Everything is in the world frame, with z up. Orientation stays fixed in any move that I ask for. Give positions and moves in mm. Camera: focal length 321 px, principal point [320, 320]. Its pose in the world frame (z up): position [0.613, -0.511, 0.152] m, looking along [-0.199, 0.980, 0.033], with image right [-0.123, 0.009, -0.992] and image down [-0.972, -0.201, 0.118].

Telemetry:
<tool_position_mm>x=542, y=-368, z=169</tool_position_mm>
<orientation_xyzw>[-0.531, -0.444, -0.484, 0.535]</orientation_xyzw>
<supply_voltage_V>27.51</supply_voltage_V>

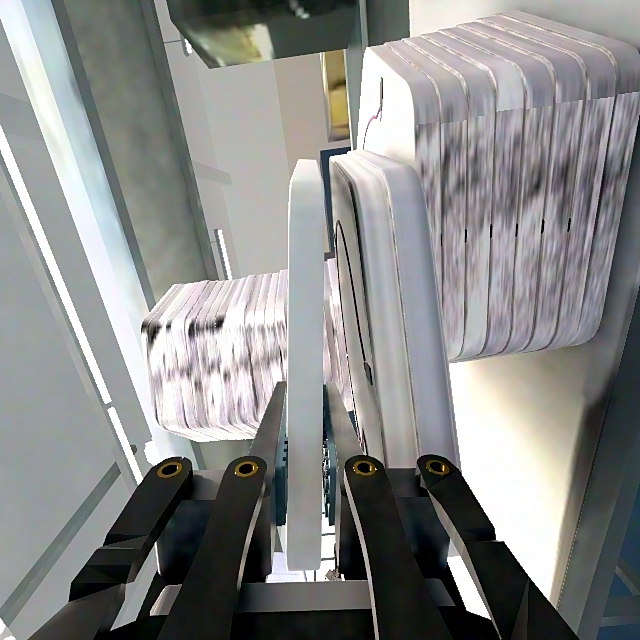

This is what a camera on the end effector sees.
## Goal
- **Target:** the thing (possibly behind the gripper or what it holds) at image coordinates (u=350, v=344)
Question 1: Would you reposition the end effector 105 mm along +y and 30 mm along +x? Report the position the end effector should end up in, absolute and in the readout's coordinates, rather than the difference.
x=572, y=-263, z=169

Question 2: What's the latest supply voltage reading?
27.51 V
